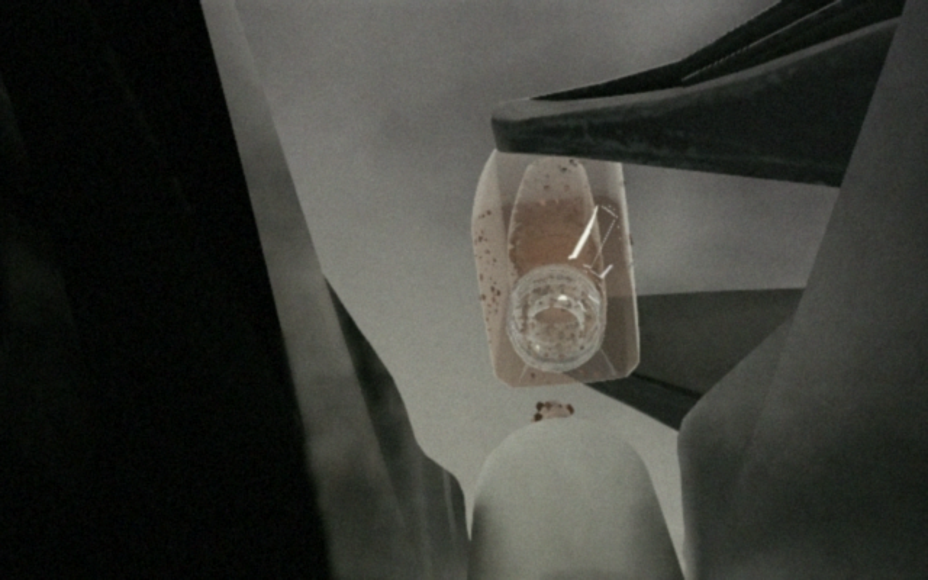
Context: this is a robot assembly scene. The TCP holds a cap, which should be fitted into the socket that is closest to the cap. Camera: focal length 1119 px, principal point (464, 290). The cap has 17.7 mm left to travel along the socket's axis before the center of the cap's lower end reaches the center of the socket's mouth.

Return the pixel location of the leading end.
(552, 416)
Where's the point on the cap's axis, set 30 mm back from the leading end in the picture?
(566, 531)
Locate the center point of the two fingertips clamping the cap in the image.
(555, 330)
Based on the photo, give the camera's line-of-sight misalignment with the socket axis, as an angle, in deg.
24 deg
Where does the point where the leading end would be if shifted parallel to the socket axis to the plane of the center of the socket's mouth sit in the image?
(558, 346)
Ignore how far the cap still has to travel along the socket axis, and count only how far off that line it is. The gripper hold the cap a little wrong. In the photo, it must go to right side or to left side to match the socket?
Left side
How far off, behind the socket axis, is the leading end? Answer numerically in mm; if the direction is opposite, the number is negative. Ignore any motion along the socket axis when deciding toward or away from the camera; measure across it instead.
2
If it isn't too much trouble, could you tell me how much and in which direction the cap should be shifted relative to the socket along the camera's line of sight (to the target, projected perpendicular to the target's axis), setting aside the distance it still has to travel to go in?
2 mm toward the camera
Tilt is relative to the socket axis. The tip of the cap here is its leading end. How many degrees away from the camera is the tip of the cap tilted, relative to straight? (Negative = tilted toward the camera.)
11°
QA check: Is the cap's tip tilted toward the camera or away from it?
The tip is tilted 11° away from the camera.
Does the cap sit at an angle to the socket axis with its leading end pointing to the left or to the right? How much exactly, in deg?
left, 3 deg
